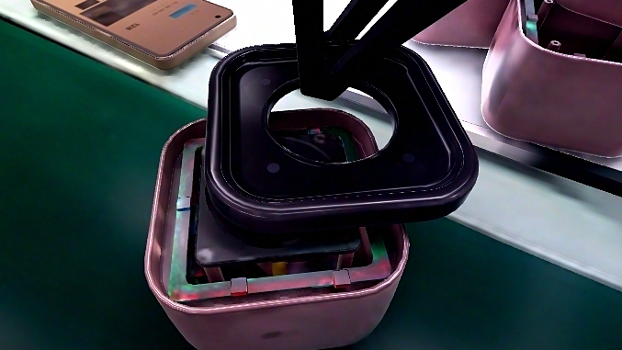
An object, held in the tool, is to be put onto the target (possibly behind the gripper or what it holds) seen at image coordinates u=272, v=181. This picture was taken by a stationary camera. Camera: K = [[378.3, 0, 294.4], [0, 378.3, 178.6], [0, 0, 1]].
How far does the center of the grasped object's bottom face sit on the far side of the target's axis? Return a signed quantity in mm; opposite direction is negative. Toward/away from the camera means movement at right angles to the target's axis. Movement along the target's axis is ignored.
+24.0
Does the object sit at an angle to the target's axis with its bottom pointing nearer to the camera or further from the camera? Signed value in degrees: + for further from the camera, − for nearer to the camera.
+1
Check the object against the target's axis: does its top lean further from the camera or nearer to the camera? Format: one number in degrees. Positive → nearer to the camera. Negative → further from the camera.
+1
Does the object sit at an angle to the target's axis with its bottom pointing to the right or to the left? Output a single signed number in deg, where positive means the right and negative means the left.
-1
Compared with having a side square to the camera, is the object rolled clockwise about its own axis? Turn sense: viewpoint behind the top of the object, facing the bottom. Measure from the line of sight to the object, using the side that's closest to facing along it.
no
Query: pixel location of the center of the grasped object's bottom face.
(329, 125)
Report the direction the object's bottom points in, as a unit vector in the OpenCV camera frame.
[-0.01, 0.62, 0.78]
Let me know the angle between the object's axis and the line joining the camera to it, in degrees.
47°
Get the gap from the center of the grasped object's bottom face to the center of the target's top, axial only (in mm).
3.7 mm
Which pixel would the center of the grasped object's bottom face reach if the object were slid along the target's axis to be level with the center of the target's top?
(329, 132)
